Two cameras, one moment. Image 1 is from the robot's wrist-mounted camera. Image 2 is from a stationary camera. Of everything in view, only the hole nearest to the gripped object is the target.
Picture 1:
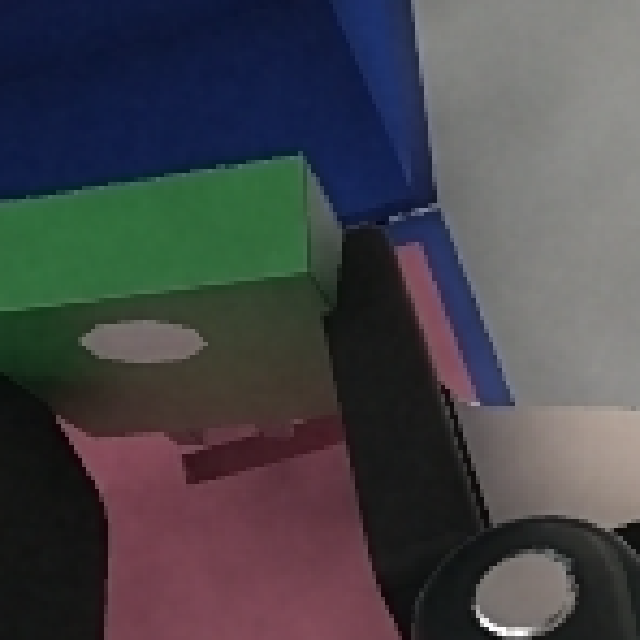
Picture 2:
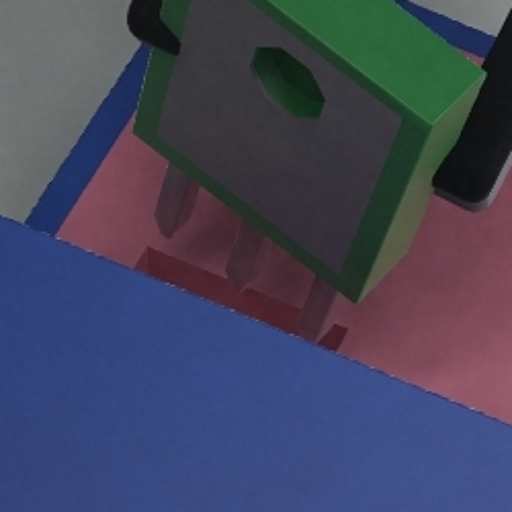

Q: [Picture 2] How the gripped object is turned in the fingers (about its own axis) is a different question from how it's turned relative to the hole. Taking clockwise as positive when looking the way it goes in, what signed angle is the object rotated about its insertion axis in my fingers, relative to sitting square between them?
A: 13°
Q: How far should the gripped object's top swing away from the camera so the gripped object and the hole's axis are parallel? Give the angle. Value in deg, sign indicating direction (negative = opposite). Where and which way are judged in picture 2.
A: -1
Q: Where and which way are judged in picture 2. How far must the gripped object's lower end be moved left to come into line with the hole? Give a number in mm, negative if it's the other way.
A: -0.3
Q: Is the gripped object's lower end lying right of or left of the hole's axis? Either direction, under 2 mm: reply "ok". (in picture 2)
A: ok
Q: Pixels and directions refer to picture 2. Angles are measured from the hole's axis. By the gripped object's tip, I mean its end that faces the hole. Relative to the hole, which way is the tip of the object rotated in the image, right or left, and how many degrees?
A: Left, 9 degrees
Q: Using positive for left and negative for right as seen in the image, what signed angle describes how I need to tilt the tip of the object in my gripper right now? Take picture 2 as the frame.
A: -9°
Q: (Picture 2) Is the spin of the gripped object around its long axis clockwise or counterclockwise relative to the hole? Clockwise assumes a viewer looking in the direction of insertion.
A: clockwise
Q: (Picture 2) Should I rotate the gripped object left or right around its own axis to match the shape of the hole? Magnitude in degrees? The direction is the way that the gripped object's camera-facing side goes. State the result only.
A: right, 13°
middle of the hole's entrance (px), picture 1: (288, 442)
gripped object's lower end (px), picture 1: (287, 432)
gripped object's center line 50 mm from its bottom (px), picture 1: (119, 263)
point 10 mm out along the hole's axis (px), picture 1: (275, 409)
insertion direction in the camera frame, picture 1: [0.17, 0.56, 0.81]
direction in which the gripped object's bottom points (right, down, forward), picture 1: [0.28, 0.45, 0.85]
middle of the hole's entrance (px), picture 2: (239, 301)
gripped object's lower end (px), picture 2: (237, 288)
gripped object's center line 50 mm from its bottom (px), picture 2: (326, 27)
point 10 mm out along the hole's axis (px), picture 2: (240, 256)
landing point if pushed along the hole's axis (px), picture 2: (237, 300)
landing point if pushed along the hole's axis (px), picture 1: (290, 441)
